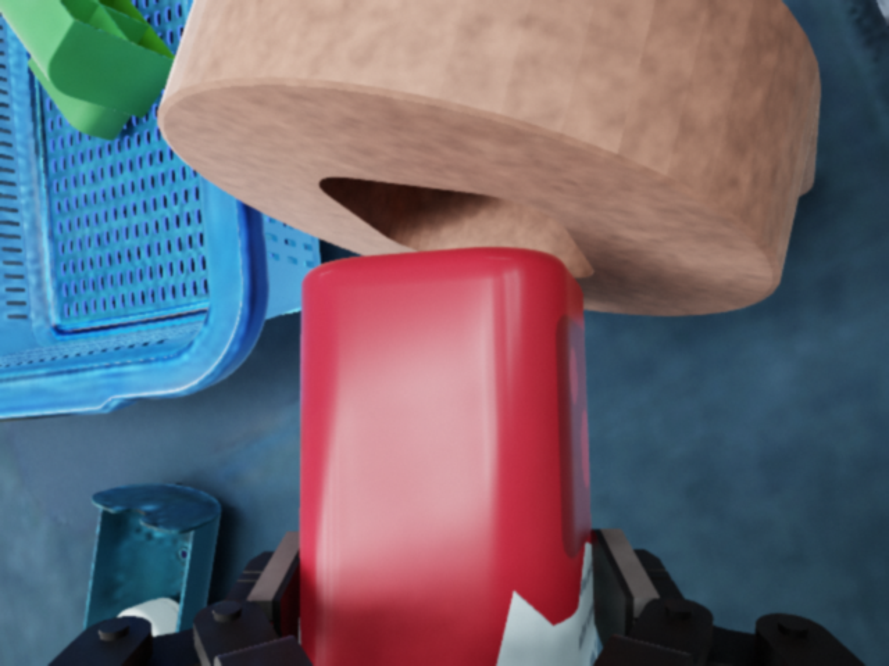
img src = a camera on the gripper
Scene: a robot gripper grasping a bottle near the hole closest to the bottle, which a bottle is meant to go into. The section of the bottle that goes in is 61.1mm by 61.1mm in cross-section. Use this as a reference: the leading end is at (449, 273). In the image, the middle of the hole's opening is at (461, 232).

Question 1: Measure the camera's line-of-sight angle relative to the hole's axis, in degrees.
76

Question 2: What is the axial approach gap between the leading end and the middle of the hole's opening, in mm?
12

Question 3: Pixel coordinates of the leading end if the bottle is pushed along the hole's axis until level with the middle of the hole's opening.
(461, 228)

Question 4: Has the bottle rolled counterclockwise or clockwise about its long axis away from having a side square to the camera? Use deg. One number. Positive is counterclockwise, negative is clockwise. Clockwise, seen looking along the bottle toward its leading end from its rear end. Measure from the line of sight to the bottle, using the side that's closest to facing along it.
16

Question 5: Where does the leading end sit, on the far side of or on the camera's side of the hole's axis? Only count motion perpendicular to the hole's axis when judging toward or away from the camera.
camera's side

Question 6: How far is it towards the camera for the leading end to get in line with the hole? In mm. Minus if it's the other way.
-4

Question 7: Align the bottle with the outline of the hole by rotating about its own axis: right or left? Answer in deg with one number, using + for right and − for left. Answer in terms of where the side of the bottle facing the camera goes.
-6

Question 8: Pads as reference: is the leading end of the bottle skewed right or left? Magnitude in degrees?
0°
